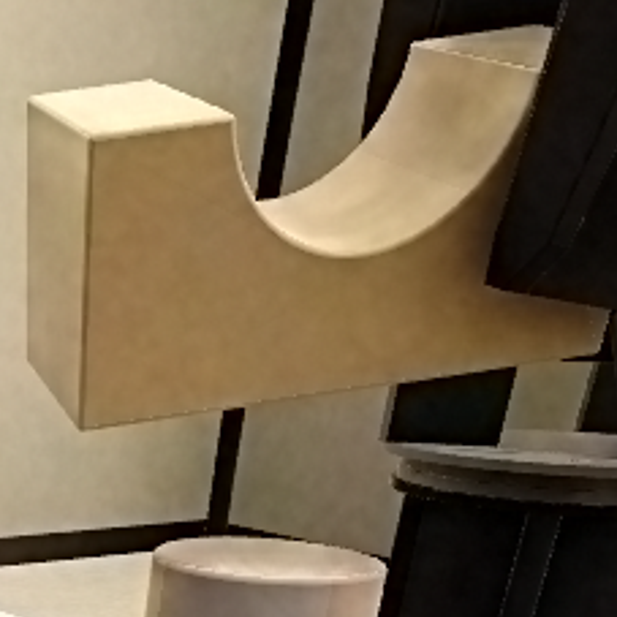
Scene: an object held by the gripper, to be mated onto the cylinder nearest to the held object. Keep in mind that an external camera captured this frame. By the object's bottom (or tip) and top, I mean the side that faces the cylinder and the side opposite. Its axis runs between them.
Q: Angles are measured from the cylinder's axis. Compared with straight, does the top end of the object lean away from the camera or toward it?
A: toward

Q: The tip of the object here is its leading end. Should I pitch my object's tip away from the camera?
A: No.

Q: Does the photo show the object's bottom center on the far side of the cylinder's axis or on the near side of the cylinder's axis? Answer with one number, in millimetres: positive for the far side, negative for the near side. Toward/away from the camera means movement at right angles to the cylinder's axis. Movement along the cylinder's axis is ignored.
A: +3

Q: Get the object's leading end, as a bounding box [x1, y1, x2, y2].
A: [25, 291, 601, 433]

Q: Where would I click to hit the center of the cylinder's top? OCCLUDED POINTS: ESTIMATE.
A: (267, 553)

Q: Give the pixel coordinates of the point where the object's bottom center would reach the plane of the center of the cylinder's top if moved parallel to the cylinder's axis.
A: (258, 549)

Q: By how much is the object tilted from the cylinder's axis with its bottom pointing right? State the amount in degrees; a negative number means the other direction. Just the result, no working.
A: +2.3

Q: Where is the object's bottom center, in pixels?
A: (292, 357)
